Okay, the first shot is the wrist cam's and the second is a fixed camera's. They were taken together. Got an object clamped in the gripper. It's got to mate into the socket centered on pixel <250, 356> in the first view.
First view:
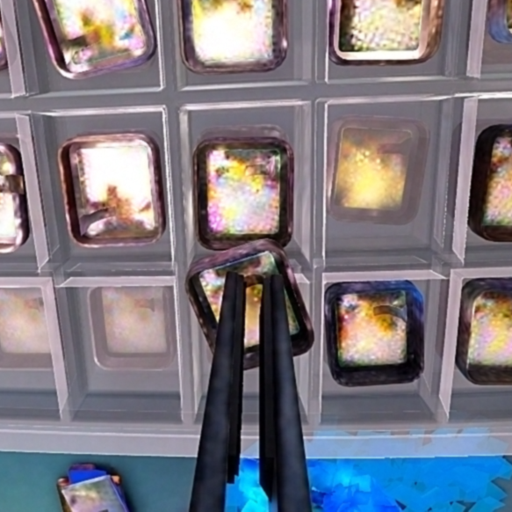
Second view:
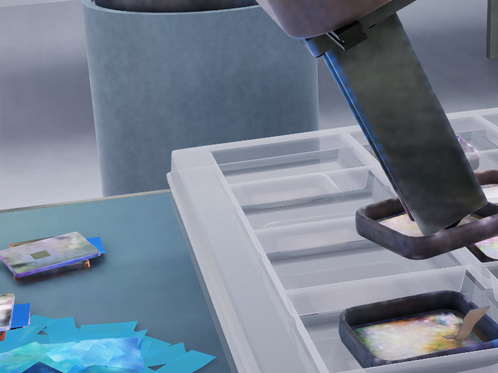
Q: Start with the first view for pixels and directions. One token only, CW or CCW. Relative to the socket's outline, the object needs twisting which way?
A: CW
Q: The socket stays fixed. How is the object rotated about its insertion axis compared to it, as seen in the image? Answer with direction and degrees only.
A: counterclockwise 19 degrees
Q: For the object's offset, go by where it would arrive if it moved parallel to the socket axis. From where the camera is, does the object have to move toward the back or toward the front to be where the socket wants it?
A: back
